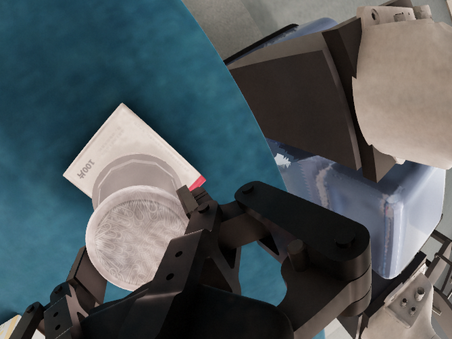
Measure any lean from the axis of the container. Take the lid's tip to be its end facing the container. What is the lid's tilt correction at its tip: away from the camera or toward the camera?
The tip needs 9° toward the camera.
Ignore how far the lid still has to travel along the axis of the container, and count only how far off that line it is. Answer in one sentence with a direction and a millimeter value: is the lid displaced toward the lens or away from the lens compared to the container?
It is displaced 11 mm away from the lens.
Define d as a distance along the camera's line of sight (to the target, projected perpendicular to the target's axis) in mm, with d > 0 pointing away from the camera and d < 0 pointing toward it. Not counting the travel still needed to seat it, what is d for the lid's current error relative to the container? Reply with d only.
11
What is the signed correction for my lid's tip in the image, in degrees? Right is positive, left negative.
-6°
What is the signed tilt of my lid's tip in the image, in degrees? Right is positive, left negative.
6°
